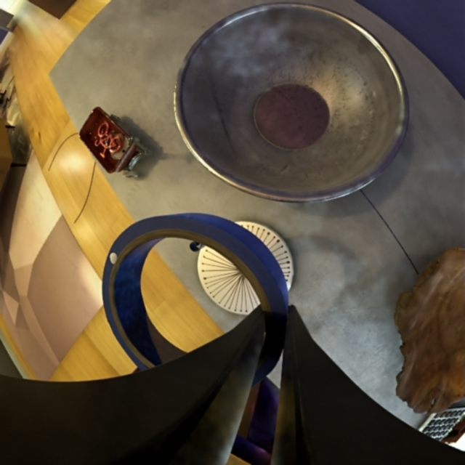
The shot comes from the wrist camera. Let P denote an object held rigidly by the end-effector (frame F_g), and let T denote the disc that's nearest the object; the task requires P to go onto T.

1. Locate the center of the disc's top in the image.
(243, 270)
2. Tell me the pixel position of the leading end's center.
(197, 301)
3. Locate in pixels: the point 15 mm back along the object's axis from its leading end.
(186, 313)
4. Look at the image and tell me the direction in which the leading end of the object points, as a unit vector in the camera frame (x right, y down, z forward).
[0.25, -0.12, 0.96]
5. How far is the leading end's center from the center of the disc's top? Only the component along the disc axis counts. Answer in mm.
Unclear at this size: probably 114 to 140 mm. A closer look would help.
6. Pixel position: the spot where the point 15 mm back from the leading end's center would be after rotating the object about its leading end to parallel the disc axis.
(186, 312)
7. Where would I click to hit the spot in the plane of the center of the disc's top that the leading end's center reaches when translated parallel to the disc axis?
(244, 257)
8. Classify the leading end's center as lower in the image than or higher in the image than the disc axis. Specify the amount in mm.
14 mm higher
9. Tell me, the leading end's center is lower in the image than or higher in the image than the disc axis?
Higher
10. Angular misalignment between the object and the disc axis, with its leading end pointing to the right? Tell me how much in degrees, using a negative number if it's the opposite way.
0
